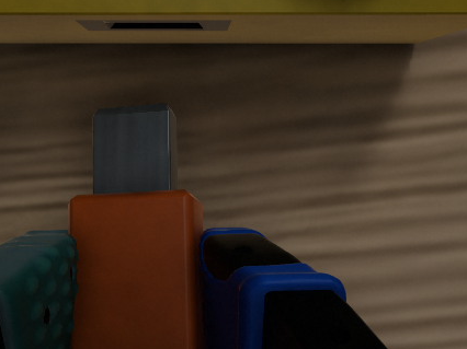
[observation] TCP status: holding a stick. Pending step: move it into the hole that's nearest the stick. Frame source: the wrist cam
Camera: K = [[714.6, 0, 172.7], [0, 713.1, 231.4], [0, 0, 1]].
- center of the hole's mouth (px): x=155, y=25
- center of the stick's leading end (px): x=134, y=108
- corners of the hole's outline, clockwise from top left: x=107, y=22, x=200, y=22, x=200, y=28, x=112, y=28
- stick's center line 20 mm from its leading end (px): x=136, y=233
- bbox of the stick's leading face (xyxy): [91, 100, 176, 115]
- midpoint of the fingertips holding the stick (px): x=144, y=258
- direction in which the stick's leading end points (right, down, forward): [-0.02, -1.00, 0.10]
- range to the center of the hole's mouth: 12.1 cm
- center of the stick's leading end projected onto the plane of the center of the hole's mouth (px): x=134, y=22

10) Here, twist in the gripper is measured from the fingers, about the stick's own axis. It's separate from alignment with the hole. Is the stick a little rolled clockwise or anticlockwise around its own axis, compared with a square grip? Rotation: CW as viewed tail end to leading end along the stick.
anticlockwise

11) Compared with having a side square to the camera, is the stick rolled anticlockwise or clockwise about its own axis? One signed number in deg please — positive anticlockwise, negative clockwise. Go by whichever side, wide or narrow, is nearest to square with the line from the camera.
15.4

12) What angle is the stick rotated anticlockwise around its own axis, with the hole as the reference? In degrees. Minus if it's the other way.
11.1

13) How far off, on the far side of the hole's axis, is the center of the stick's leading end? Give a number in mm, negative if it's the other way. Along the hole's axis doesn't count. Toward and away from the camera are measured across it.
-4.7

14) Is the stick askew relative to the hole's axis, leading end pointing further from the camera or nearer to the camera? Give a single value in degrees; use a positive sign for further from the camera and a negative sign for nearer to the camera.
15.2

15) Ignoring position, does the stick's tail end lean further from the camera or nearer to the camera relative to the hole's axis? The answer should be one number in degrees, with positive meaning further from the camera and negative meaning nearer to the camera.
-15.2
